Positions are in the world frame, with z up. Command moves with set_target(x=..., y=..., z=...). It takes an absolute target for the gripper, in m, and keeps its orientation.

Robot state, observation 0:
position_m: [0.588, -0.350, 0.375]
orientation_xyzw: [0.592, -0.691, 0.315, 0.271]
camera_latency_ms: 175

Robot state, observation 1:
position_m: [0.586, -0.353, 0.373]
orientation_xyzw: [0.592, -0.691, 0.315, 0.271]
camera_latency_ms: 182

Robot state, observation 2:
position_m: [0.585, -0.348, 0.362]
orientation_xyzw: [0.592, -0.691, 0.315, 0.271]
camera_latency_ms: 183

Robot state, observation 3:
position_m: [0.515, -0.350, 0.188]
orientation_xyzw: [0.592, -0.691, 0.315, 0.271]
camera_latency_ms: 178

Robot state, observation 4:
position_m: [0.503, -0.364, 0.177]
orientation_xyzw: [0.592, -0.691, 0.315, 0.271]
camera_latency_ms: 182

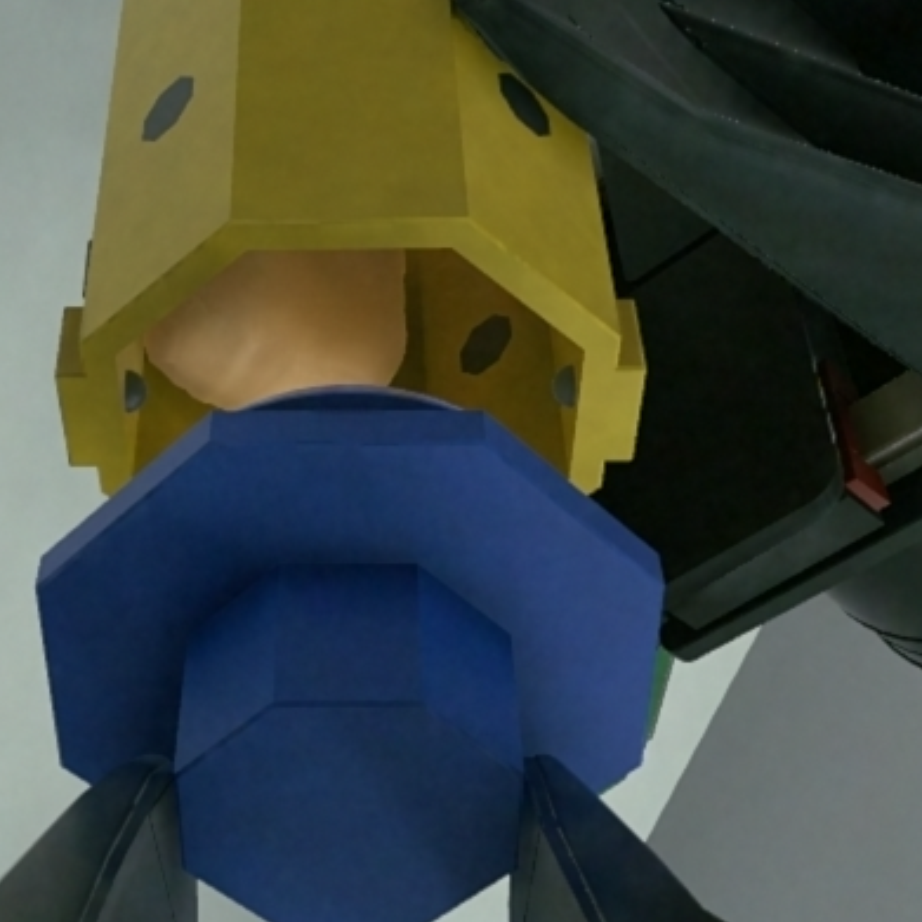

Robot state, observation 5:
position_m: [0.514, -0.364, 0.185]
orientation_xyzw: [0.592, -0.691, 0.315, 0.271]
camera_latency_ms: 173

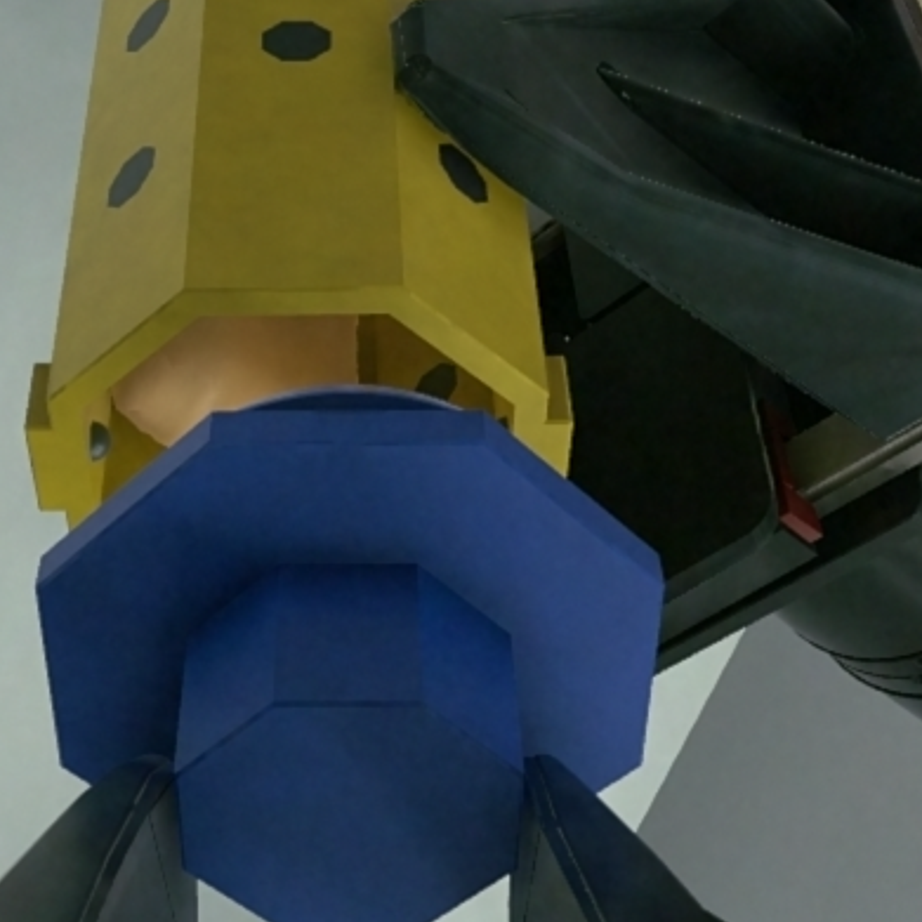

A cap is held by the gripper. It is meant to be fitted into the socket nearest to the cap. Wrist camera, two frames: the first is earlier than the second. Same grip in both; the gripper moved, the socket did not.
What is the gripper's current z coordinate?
0.185

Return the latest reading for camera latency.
173 ms

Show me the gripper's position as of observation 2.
[0.585, -0.348, 0.362]
